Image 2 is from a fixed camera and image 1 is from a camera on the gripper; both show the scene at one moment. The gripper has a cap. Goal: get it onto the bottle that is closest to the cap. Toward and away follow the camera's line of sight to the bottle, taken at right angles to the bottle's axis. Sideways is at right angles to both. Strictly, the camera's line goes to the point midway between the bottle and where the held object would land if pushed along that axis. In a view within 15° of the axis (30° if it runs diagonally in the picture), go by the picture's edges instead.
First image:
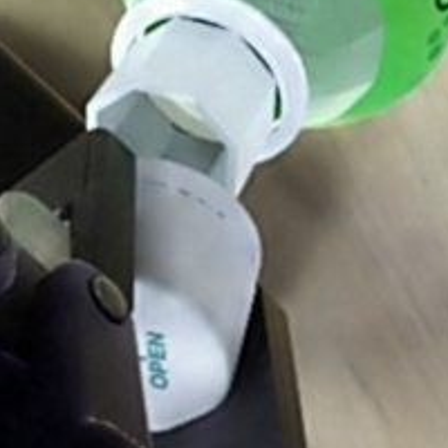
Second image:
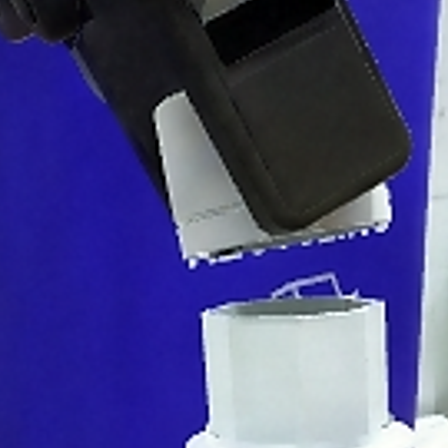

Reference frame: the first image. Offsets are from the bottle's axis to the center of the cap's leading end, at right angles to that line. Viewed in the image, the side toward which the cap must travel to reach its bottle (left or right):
Left

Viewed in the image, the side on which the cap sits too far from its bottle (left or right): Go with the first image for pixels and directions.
Right

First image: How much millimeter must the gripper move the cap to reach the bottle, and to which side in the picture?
5.9 mm to the left

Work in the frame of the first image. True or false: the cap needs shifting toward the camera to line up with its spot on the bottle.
True

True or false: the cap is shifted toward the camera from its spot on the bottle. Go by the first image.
False

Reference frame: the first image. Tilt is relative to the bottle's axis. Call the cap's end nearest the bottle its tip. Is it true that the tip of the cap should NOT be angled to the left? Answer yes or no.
yes
